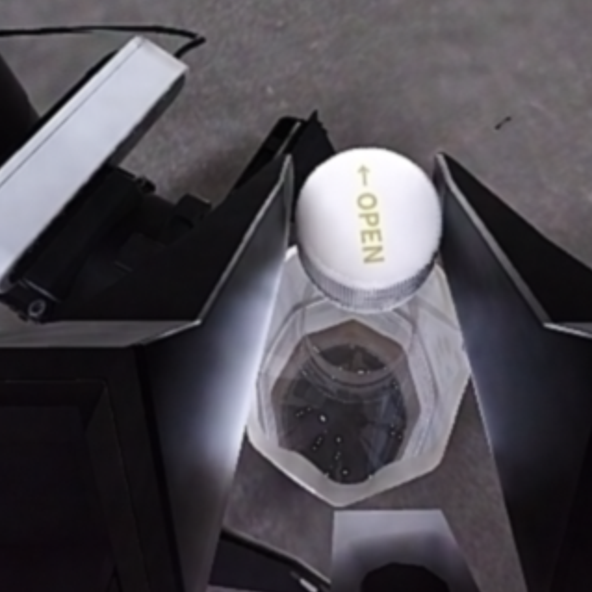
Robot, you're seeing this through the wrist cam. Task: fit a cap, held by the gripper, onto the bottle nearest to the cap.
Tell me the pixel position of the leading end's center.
(367, 240)
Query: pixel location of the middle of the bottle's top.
(360, 304)
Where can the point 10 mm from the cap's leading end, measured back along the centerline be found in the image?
(369, 221)
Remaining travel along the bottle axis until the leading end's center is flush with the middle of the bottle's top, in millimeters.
Unclear when looking along the axis: probably 0 to 5 mm. A look from the side would help.
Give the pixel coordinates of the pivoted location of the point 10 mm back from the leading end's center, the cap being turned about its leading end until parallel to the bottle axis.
(369, 222)
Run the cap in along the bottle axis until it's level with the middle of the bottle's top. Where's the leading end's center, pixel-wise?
(366, 244)
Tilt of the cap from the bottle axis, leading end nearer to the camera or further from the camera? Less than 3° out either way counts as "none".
none
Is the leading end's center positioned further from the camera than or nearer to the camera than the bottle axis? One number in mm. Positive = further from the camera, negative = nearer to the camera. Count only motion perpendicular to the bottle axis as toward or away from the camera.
12.5
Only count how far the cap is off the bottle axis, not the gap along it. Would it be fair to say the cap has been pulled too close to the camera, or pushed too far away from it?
pushed
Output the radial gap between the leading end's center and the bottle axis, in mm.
12.5 mm
